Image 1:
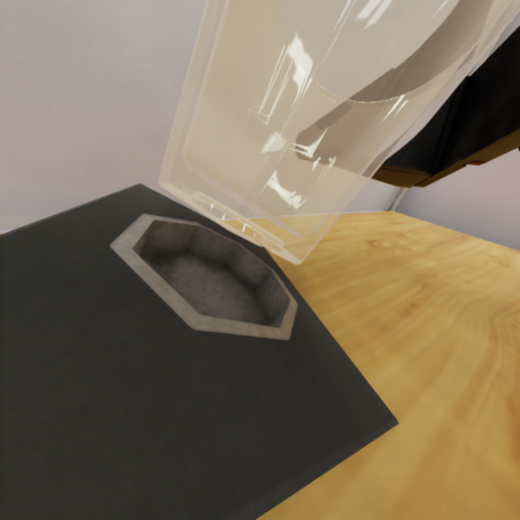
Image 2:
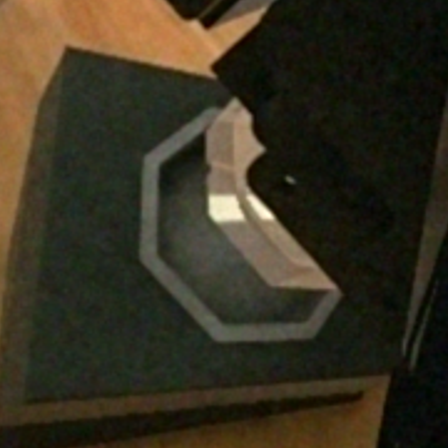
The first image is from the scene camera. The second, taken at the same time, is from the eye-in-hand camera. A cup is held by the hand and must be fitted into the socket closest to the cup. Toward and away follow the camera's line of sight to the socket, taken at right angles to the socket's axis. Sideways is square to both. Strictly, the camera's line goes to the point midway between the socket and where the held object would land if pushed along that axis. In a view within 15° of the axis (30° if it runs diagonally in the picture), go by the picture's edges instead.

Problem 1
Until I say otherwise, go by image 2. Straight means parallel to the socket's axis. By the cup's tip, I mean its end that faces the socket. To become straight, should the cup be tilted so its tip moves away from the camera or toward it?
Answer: It should be tilted so its tip moves away from the camera.
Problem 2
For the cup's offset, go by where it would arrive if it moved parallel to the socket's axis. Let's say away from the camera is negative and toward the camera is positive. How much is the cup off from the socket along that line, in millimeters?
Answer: -5.1 mm
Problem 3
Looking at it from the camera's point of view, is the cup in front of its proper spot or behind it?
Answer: behind
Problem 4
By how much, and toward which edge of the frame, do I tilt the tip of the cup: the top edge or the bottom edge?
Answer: 3.5° toward the bottom edge
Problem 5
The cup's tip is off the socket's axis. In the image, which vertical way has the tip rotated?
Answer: Up
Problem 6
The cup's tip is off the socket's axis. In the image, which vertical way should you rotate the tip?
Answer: Down
